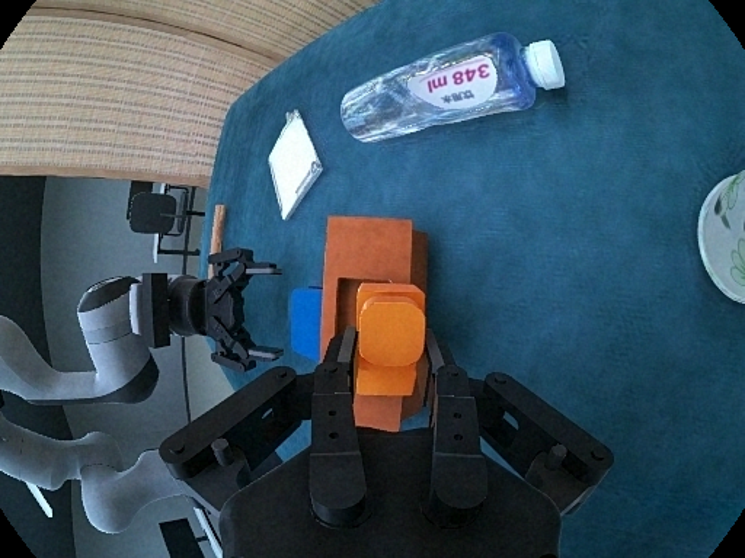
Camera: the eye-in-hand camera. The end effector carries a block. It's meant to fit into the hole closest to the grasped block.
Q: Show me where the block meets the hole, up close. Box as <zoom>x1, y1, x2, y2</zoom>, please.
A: <zoom>300, 220, 500, 420</zoom>
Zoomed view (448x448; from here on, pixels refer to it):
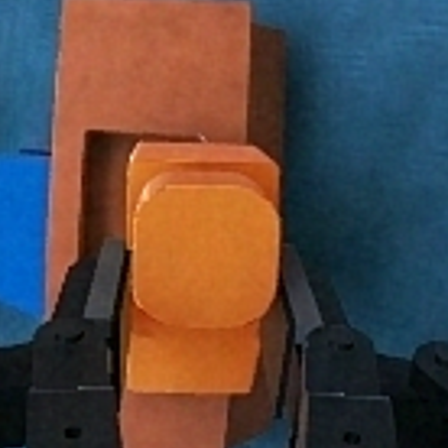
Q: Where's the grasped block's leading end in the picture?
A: (192, 259)
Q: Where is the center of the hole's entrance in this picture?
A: (138, 248)
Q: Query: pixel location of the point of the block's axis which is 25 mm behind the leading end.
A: (196, 287)
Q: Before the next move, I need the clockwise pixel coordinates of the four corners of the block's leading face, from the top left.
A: (136, 141), (257, 145), (243, 365), (130, 362)
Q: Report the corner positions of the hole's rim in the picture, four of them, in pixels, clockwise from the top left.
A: (84, 129), (205, 135), (192, 363), (73, 355)
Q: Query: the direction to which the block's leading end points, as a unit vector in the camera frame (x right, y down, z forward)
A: [0.01, -0.08, 1.00]
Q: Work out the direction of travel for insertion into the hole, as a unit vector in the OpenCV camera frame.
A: [0.02, 0.05, 1.00]
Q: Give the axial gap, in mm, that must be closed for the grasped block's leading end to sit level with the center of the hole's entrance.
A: Unclear when looking along the axis: roughly 0 to 15 mm. A look from the side would settle it.
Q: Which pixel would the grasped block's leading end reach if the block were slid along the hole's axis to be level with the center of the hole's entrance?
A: (191, 255)
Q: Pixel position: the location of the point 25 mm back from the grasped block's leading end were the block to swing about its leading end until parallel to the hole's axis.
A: (195, 273)
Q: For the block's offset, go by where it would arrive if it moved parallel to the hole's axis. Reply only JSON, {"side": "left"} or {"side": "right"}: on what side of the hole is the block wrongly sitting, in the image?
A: {"side": "right"}
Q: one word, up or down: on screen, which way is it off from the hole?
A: down
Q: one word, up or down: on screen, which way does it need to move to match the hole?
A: up
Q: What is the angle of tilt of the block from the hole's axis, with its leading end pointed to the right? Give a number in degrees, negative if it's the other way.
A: -1
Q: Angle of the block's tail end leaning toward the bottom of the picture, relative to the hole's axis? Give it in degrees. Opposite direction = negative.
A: 8
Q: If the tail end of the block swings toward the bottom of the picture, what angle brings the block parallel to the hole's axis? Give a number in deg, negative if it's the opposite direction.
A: -8
